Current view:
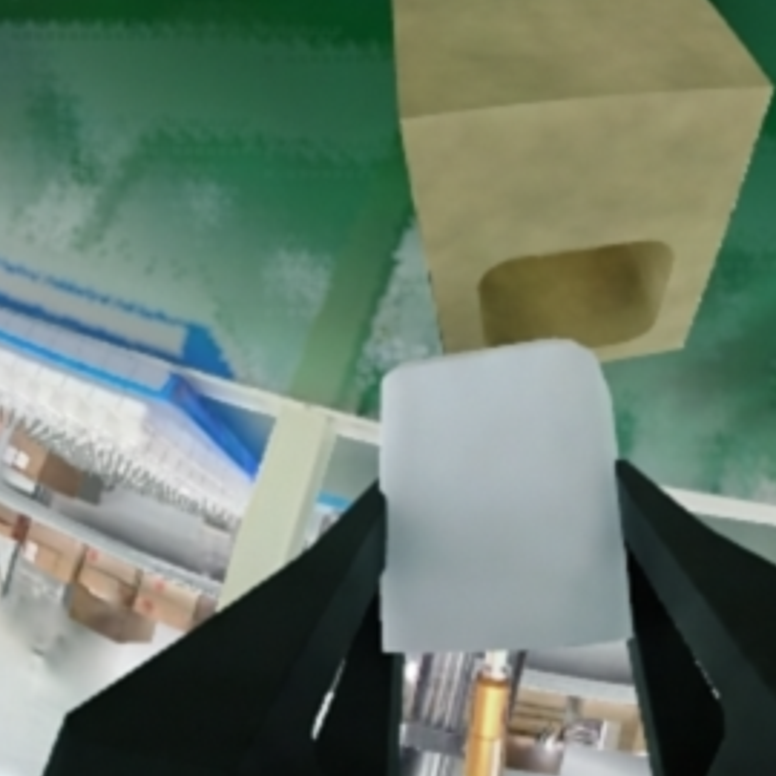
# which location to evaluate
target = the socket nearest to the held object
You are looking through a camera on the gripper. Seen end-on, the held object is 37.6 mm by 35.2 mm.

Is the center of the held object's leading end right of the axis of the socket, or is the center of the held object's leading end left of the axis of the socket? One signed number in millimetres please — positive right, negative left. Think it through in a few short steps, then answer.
Leading end at x=502, y=383, socket at x=575, y=305
Gap along the axis ≈ 16.4 mm
Pushed straight in, it lands at x=488, y=311
Its miss has a component of 85.9 px left
Scale that way ≈ 4.98 px/mm
Offset = 85.9 / 4.98 = 17.2 mm
=> -17.2
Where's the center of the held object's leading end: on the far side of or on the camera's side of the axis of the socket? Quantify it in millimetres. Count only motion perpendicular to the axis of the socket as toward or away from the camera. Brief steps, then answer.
Leading end at x=502, y=383, socket at x=575, y=305
Gap along the axis ≈ 16.4 mm
Pushed straight in, it lands at x=488, y=311
Its miss has a component of 14.2 px towards the camera
Scale that way ≈ 2.77 px/mm
Offset = 14.2 / 2.77 = 5.1 mm
=> 5.1 mm to the camera's side
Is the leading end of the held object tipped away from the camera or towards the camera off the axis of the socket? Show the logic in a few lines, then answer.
If it were straight, the held object would be seen about 62° from end-on
It's seen about 68° from end-on
Its rear end leans 68 - 62 = 6° away from the camera, so its leading end points towards the camera
=> Towards
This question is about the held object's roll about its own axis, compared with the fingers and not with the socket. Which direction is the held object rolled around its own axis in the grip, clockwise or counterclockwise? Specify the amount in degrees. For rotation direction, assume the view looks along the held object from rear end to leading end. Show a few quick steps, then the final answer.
Across its leading end, its midline runs from x=410, y=396 to x=600, y=368
Square in the fingers, that would run from x=403, y=388 to x=600, y=378
So it's rolled about 15° counterclockwise
=> 15 degrees counterclockwise
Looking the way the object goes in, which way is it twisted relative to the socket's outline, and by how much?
Counterclockwise, 15°
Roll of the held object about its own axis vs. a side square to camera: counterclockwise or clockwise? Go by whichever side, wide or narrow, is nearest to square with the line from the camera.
Counterclockwise
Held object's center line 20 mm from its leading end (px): x=508, y=489
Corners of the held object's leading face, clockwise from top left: x=371, y=363, x=584, y=328, x=611, y=399, x=442, y=423
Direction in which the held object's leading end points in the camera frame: [-0.07, -0.88, 0.47]
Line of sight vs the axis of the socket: 57 degrees
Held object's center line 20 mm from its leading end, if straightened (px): x=521, y=484
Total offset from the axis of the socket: 18.0 mm
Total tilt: 9 degrees
